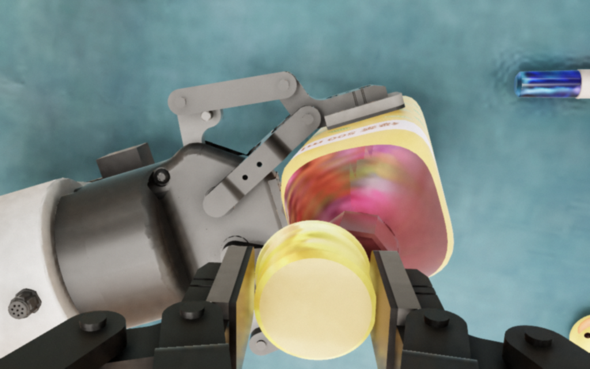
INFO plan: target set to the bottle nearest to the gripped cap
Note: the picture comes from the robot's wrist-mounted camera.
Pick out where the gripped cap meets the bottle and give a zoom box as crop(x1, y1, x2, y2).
crop(160, 89, 440, 369)
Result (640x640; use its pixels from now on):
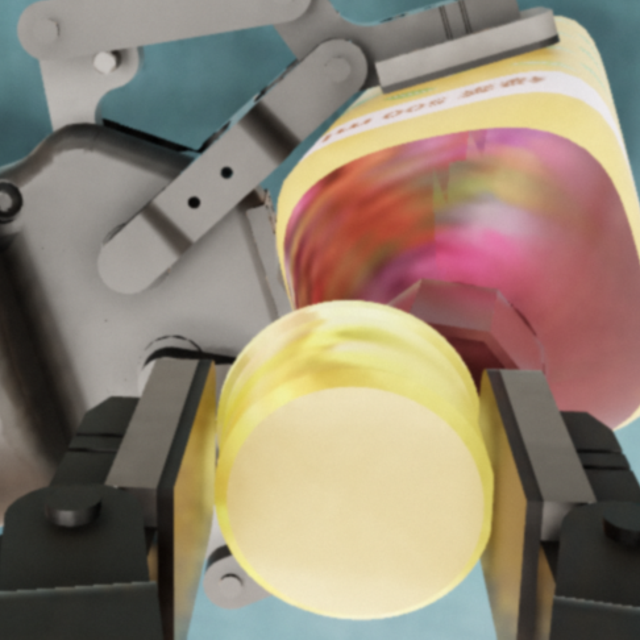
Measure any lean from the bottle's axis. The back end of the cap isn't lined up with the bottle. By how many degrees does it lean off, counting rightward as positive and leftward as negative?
+9°
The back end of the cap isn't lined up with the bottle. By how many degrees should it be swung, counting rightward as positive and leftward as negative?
-9°
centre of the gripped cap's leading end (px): [348, 421]
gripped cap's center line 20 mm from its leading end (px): [350, 492]
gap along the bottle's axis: 6.4 mm
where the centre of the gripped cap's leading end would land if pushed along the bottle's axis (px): [356, 402]
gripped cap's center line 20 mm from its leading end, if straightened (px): [321, 490]
